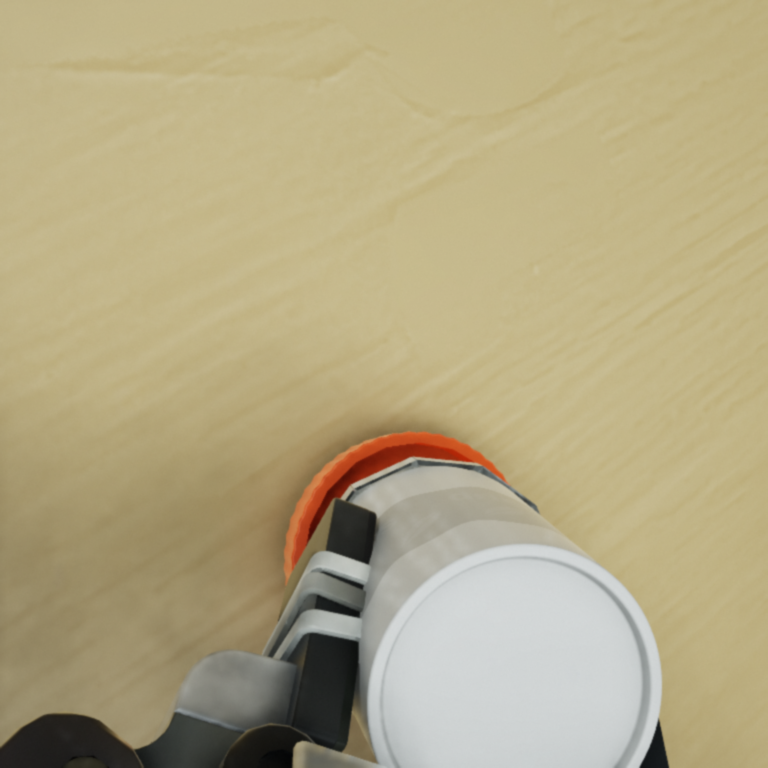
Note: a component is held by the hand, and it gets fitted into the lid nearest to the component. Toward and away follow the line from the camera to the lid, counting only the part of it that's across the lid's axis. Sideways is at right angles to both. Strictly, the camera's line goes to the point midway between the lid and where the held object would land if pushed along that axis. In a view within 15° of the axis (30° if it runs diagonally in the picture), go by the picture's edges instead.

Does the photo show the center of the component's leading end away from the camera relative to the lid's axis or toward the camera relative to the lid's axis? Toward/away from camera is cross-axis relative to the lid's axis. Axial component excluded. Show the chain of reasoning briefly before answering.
Leading end at [430, 583], lid at [417, 560]
Gap along the axis ≈ 18.5 mm
Pushed straight in, it lands at [393, 568]
Its miss has a component of 20.0 px toward the camera
Scale that way ≈ 4.64 px/mm
Offset = 20.0 / 4.64 = 4.3 mm
So: Toward

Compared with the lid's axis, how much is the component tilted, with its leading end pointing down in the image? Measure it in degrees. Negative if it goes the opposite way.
-9

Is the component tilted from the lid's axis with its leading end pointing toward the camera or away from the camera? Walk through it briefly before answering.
Leading end at [430, 583]
30 mm back along its center line: [475, 640]
If it were straight, that would be at [513, 616]
The difference has a component of 26.0 px toward the camera
At about 6.24 px/mm, that's 26.0 / 6.24 = 4.2 mm
Its tail end leans asin(4.2 / 30) = 8° that way, so its leading end points away from the camera
So: Away

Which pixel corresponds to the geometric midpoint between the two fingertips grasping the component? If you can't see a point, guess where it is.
[458, 587]

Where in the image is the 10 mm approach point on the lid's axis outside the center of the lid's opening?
[437, 567]

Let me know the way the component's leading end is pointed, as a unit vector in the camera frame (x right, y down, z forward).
[-0.16, -0.03, 0.99]

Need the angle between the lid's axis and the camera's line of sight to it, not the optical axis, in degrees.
24°

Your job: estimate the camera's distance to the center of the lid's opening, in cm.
16.9 cm

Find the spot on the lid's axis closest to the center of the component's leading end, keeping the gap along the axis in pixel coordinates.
[456, 574]
